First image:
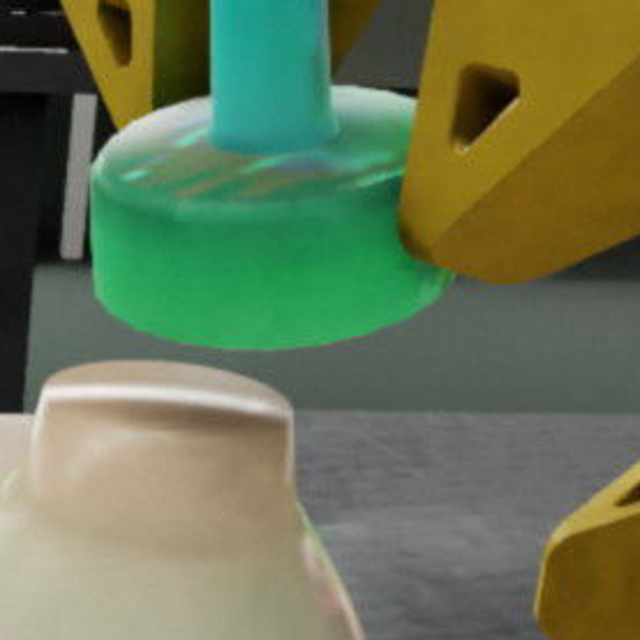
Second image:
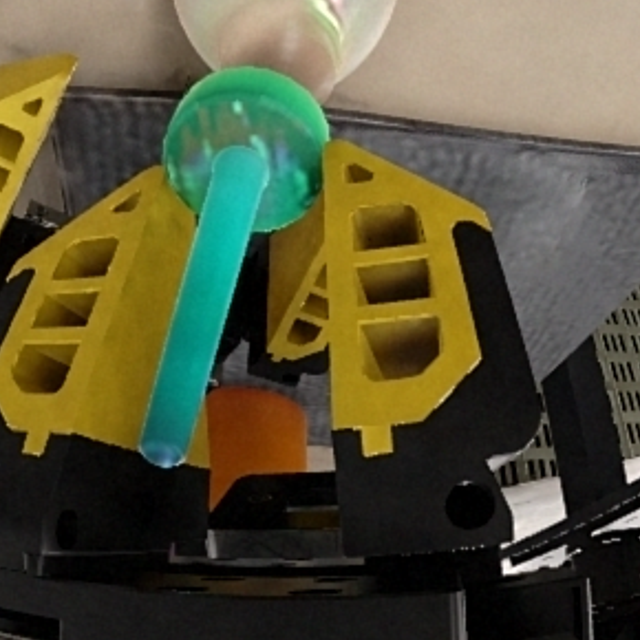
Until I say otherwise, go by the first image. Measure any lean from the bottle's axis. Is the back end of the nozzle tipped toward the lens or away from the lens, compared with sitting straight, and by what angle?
Toward the lens, 11°
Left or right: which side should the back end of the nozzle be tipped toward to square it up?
Right
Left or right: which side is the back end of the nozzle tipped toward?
Left
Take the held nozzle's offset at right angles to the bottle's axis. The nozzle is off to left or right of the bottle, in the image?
Right
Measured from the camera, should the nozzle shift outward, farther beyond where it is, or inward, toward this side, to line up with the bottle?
Outward
